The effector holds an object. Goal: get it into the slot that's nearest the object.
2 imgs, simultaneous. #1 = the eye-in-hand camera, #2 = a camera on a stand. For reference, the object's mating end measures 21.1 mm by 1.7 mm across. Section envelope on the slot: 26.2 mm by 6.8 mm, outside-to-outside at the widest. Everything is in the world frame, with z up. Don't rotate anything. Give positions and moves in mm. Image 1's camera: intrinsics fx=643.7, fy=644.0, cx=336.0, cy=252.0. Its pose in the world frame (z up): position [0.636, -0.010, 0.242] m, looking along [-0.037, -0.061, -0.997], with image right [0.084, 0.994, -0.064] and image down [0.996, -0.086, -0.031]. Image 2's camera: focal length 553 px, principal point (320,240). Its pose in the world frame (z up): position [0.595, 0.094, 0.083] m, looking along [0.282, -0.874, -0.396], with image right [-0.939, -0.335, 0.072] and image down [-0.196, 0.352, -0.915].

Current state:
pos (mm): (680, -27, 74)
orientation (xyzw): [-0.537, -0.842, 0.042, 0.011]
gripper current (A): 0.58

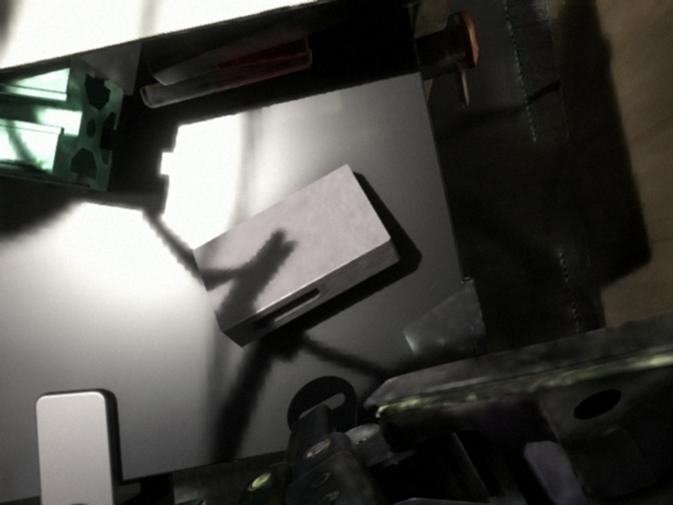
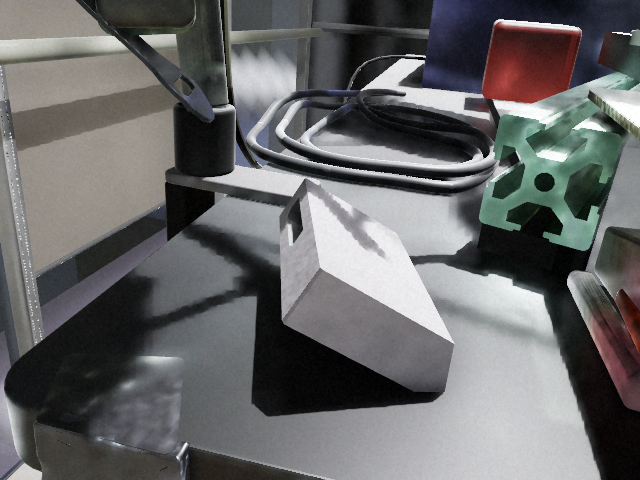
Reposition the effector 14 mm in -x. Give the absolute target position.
(666, -27, 74)
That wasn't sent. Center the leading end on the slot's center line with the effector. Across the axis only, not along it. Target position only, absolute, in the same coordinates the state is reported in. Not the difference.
(686, -25, 63)
